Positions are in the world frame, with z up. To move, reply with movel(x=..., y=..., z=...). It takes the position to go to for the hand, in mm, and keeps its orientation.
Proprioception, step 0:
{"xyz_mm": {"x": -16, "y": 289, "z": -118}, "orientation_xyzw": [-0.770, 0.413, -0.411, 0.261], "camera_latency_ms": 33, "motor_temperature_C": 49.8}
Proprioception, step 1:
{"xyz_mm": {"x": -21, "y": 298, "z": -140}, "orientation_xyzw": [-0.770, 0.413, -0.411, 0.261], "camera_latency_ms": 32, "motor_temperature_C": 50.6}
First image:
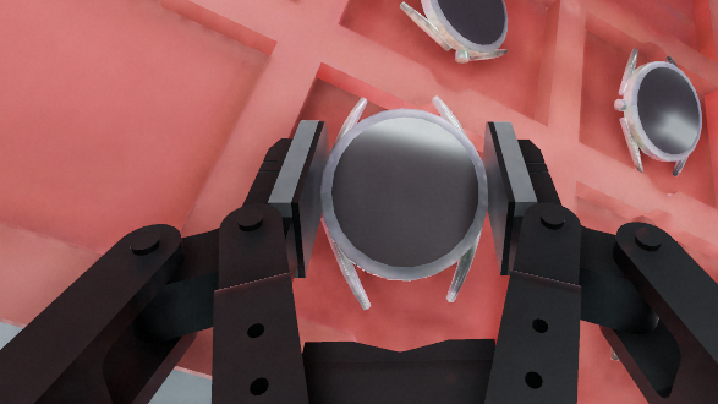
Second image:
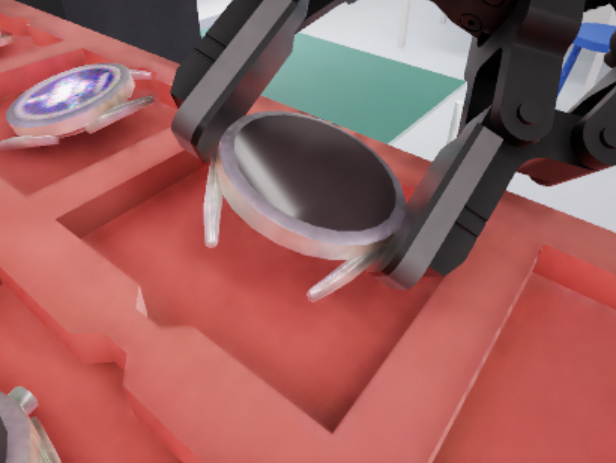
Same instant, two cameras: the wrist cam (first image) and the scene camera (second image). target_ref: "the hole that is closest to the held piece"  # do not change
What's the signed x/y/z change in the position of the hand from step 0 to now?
{"x": -5, "y": 9, "z": -22}
